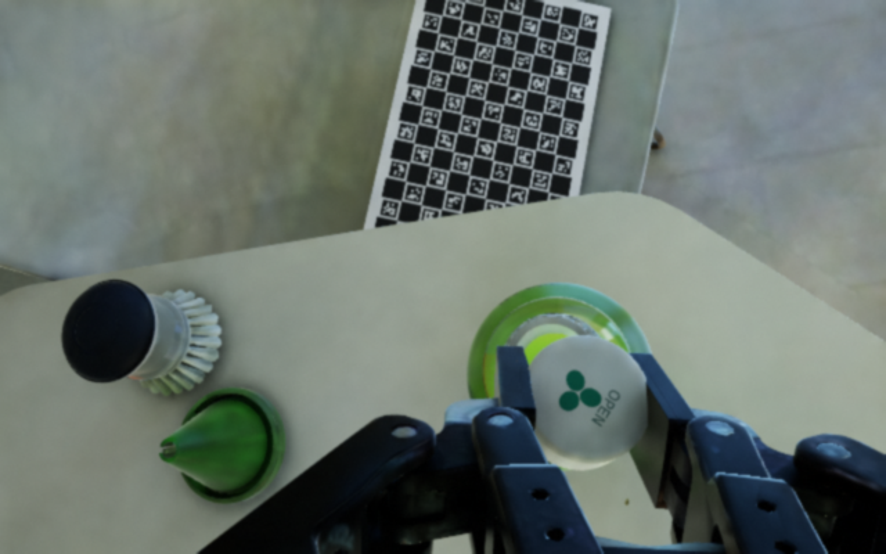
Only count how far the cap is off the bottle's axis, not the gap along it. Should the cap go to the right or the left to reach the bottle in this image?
The left

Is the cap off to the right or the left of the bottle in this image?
The right

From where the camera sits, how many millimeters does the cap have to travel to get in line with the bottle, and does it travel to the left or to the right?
5.6 mm, to the left

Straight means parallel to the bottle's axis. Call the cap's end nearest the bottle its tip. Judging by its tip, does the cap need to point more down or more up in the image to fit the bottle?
up

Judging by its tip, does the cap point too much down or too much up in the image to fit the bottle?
down

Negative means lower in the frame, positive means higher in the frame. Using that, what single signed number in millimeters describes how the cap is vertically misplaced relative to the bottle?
-12.8 mm

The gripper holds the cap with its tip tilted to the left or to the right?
The tip is tilted to the left.
